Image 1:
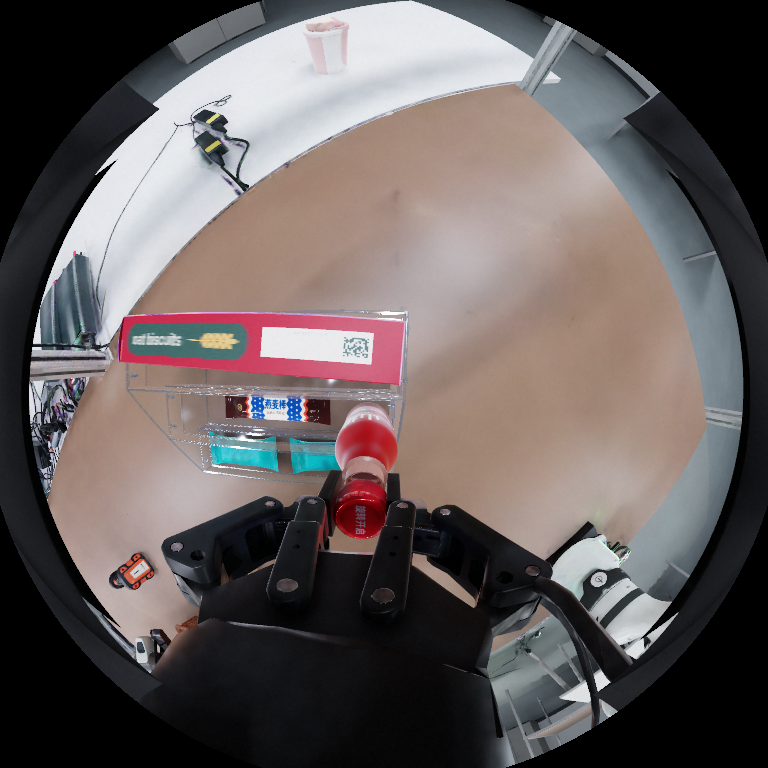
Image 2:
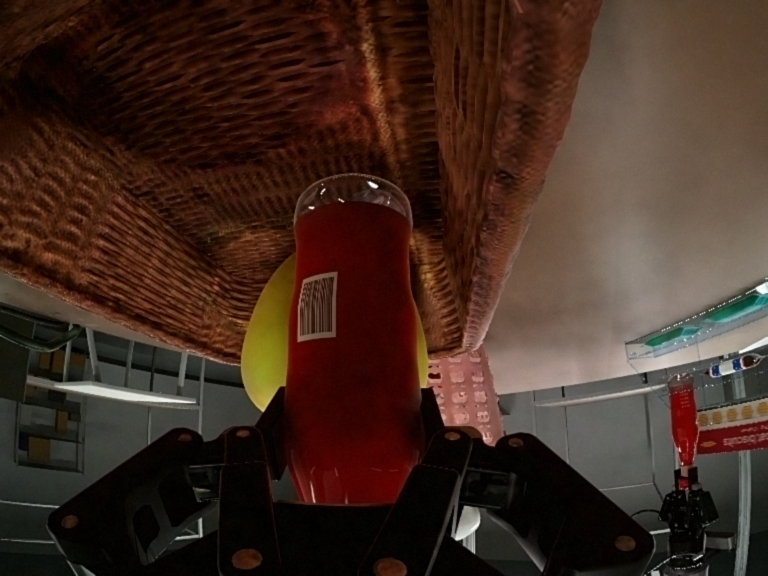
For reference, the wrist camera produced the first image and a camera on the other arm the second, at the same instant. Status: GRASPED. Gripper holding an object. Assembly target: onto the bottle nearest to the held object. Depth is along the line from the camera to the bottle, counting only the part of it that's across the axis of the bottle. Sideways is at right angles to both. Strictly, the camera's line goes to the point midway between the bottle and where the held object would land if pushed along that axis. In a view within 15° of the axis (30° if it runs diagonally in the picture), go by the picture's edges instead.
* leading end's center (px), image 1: (362, 500)
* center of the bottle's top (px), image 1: (363, 490)
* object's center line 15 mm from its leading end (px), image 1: (361, 515)
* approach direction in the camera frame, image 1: [-0.04, -0.07, 1.00]
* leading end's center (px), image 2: (686, 477)
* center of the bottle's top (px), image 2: (687, 474)
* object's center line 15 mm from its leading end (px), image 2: (686, 485)
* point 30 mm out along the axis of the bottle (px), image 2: (687, 490)
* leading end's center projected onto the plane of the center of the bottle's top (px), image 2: (685, 475)
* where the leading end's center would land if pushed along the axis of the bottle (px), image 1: (363, 497)
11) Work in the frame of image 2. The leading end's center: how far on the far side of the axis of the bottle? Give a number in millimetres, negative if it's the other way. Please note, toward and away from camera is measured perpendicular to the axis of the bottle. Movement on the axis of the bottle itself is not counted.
-3.6
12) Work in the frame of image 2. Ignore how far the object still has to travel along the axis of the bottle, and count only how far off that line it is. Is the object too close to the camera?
Yes.
